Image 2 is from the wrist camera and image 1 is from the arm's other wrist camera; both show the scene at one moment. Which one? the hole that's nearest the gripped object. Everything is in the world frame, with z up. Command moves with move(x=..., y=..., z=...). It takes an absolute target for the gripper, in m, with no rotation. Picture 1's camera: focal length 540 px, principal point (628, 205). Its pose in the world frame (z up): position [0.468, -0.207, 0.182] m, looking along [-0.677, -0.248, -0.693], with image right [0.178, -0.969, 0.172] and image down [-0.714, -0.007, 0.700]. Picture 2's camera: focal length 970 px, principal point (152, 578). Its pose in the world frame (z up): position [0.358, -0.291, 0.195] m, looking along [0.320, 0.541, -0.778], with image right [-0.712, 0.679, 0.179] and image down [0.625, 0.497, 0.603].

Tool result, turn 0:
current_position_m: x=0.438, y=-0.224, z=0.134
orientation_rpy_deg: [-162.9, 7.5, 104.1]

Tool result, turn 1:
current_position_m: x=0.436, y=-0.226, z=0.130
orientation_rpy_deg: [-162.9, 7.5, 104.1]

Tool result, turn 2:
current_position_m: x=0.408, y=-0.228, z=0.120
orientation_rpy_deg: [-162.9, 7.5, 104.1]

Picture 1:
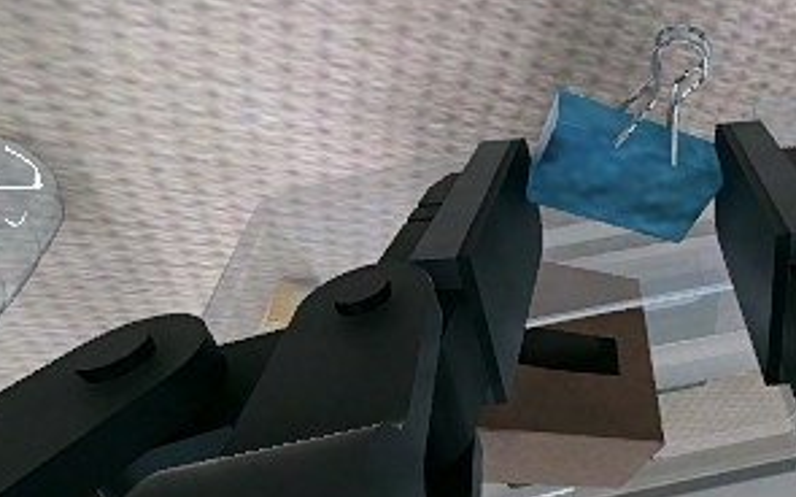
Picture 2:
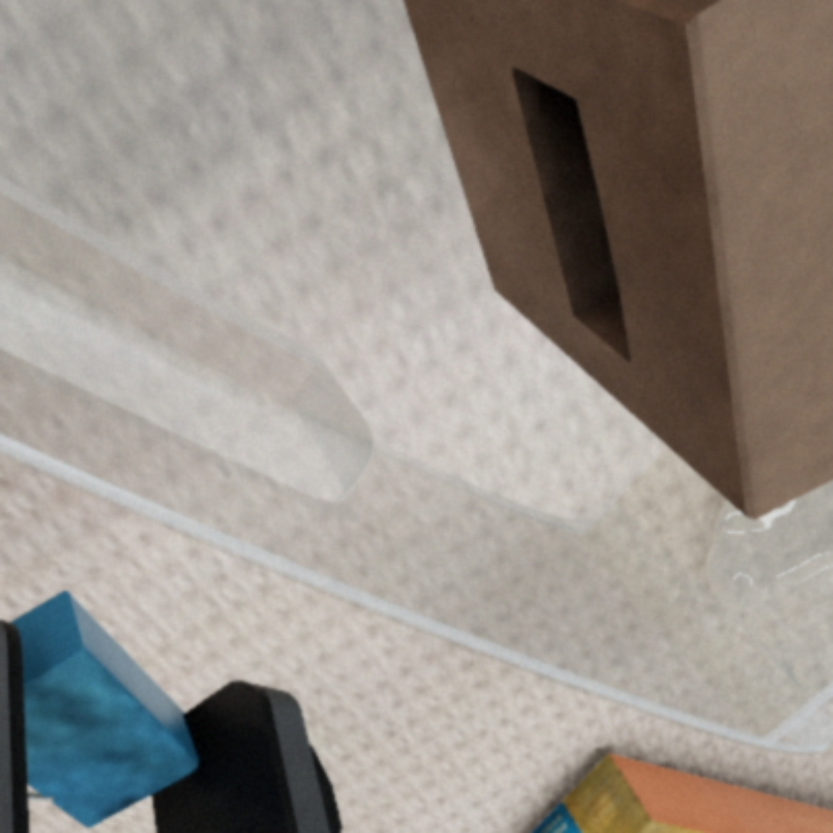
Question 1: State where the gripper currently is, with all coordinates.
x=0.408, y=-0.228, z=0.120
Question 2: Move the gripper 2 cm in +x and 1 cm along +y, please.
move(x=0.428, y=-0.218, z=0.120)
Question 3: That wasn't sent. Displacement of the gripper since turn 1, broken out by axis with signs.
x=-0.028, y=-0.002, z=-0.010
